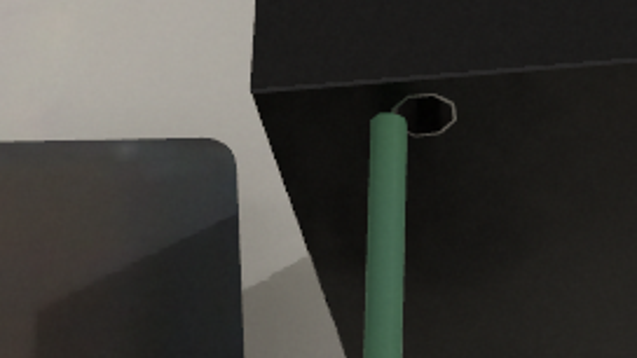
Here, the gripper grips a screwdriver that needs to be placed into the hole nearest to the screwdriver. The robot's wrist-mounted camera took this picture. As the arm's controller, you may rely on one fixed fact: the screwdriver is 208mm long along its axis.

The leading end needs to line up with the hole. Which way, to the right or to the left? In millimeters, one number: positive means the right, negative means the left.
4.4
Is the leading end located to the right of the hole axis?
No
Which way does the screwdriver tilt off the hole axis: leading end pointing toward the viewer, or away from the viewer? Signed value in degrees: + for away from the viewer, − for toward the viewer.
-5
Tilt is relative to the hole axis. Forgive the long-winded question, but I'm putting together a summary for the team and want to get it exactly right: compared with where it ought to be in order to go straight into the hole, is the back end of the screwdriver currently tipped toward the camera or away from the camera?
Away
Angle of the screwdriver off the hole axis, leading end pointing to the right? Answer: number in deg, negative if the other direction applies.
1
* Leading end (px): [389, 122]
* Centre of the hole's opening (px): [424, 115]
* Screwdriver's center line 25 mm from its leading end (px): [384, 304]
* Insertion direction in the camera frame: [0.04, -0.89, 0.45]
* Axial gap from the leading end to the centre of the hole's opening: 2.4 mm
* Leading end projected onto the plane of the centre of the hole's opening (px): [389, 106]
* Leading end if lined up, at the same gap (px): [424, 131]
